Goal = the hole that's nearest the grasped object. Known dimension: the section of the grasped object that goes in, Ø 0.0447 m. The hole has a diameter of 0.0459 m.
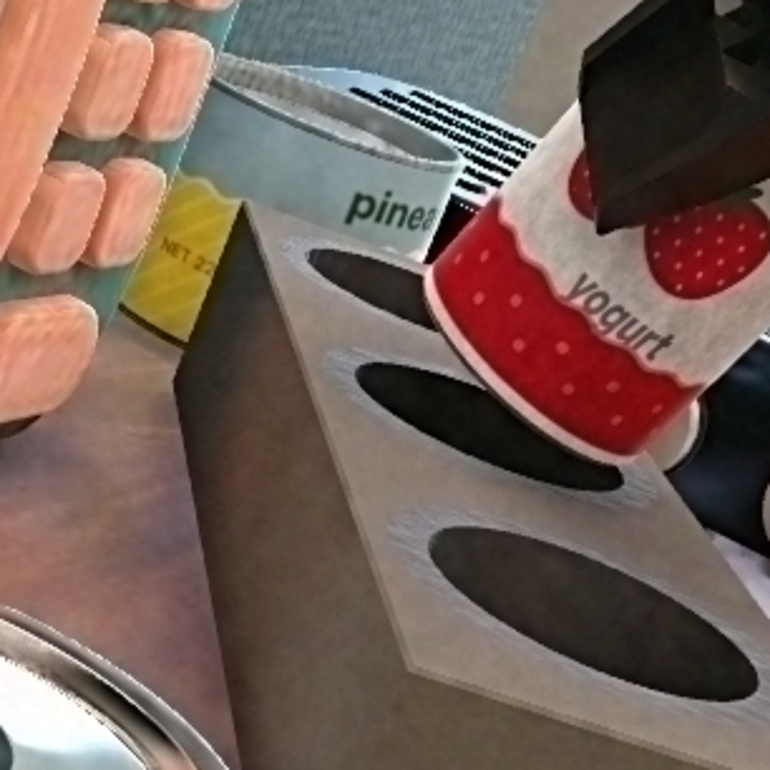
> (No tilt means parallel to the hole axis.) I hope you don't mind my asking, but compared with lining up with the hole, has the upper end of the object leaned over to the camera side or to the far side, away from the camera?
Camera side
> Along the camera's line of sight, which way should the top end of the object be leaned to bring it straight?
Away from the camera
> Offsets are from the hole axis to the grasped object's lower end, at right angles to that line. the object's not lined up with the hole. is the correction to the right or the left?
to the left
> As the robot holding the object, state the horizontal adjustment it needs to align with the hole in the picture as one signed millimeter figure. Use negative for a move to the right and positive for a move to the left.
+2.0 mm
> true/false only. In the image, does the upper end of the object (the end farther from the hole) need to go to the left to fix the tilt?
true
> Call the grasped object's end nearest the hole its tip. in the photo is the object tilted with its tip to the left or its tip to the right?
left
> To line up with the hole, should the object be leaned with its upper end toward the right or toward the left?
Its upper end should be leaned toward the left.
